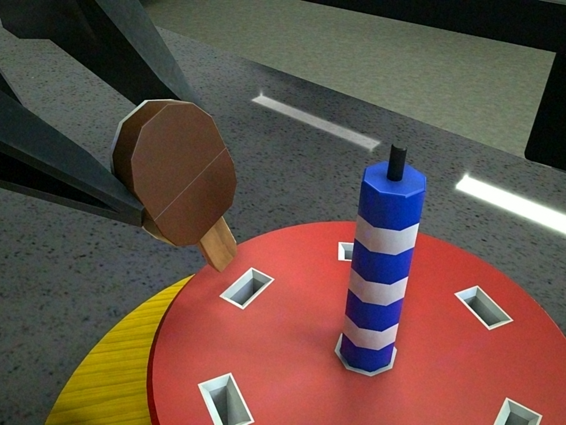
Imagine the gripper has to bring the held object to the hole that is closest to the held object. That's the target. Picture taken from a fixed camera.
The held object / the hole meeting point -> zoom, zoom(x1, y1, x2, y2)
zoom(140, 160, 340, 360)
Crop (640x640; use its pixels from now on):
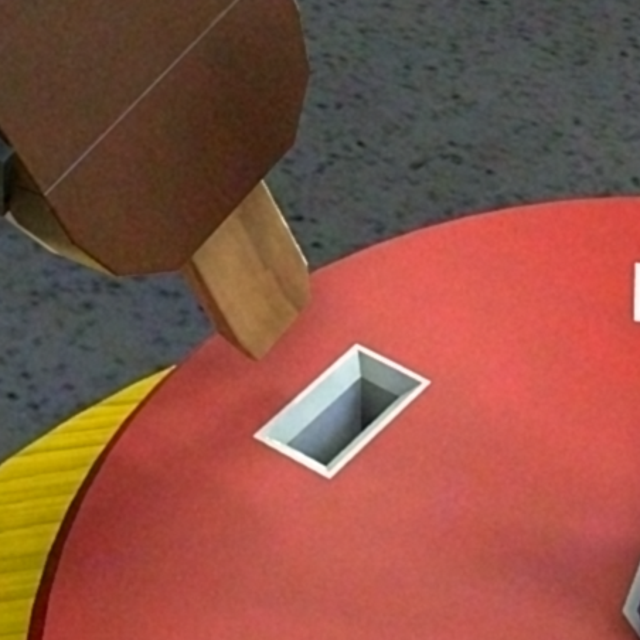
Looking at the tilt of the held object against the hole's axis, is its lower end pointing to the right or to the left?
right
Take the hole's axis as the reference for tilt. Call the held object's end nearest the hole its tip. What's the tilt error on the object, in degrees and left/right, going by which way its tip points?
20° right
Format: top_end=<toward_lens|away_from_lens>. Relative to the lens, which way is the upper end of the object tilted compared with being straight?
top_end=toward_lens
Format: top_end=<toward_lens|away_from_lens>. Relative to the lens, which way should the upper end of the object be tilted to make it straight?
top_end=away_from_lens
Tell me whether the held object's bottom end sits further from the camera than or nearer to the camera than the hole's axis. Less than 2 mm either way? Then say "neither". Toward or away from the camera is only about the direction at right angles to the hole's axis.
further
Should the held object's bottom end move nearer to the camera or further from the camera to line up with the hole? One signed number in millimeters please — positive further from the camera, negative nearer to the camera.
-3
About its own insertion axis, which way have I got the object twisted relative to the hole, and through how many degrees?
Clockwise, through 3 degrees.
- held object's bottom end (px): (280, 329)
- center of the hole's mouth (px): (343, 408)
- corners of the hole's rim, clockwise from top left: (271, 434), (358, 355), (413, 383), (327, 465)
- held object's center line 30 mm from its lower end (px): (128, 61)
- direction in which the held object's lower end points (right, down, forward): [0.31, 0.70, 0.64]
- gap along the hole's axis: 6 mm
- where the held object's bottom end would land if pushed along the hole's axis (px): (283, 383)
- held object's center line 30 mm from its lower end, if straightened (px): (269, 24)
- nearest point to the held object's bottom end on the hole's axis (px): (343, 354)
